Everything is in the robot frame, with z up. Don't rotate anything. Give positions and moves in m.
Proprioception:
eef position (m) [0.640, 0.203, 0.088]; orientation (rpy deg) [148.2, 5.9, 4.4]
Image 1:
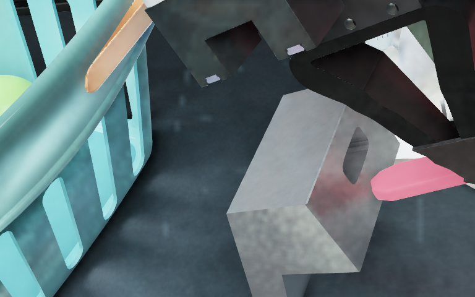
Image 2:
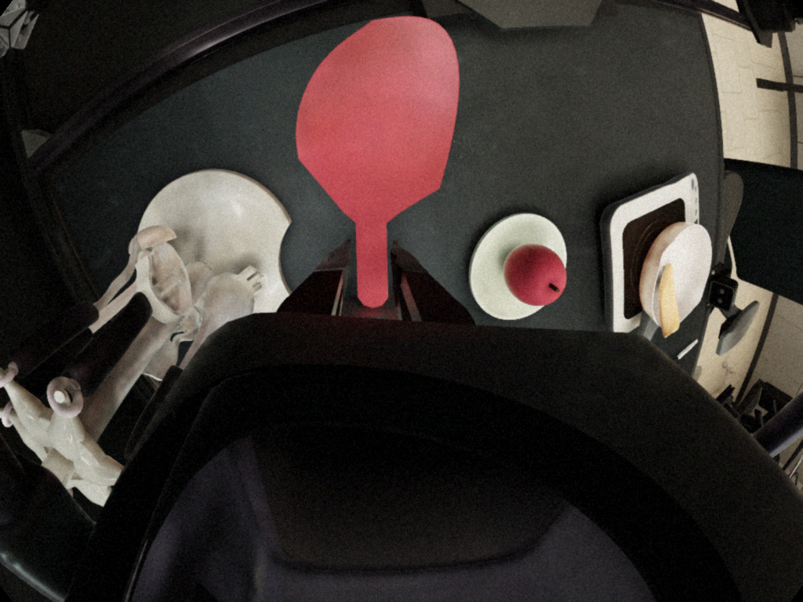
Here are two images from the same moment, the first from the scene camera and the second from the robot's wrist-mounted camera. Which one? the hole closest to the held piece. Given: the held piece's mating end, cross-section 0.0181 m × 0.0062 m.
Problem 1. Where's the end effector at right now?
[0.640, 0.203, 0.088]
